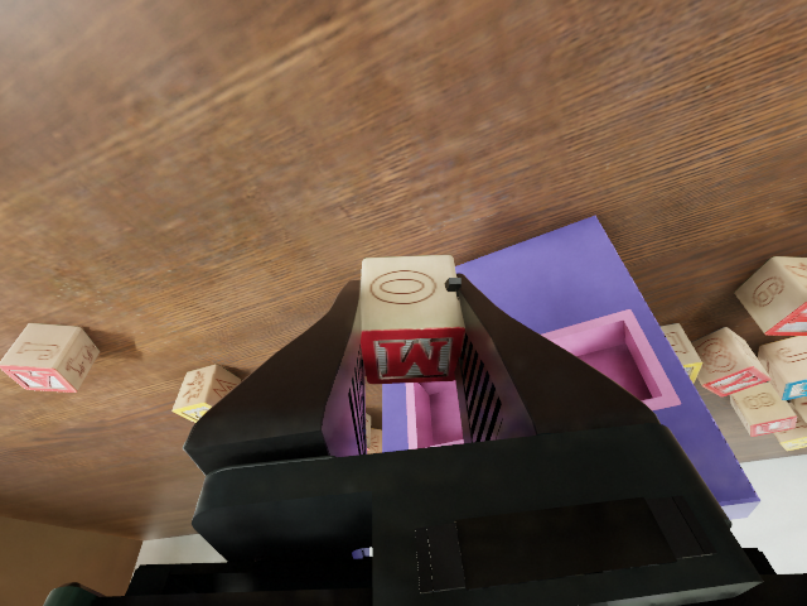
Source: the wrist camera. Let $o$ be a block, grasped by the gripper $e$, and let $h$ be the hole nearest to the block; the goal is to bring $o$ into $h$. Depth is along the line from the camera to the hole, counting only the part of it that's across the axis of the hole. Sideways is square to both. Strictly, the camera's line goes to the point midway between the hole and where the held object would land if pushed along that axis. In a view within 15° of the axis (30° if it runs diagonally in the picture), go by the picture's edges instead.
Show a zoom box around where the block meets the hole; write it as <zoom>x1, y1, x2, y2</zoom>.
<zoom>300, 250, 550, 500</zoom>
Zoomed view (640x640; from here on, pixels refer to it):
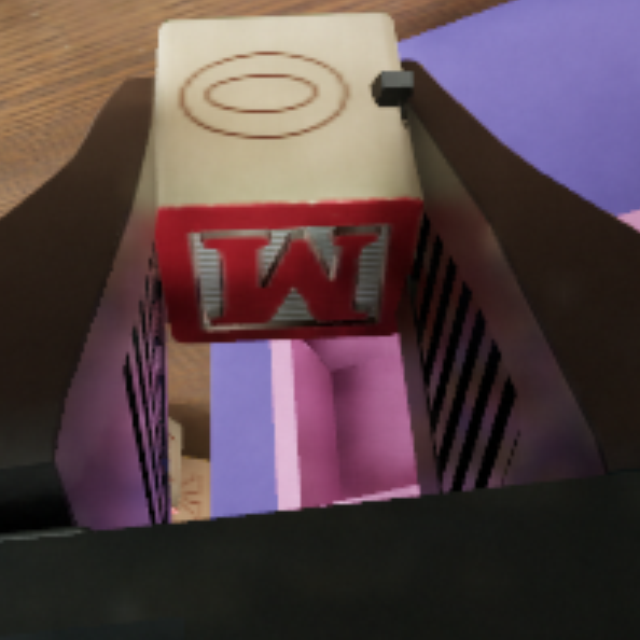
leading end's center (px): [282, 245]
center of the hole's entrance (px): [384, 392]
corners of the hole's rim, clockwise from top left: [290, 329], [463, 281], [499, 467], [301, 510]
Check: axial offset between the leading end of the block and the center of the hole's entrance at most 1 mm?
no
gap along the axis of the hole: 37.5 mm
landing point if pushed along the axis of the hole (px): [380, 358]
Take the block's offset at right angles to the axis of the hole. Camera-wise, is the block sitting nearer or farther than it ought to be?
farther
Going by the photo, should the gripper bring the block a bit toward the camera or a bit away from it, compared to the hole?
A bit toward the camera, 5.1 mm.
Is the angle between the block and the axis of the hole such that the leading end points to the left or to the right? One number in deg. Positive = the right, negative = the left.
-21
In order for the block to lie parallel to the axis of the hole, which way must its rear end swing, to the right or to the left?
left
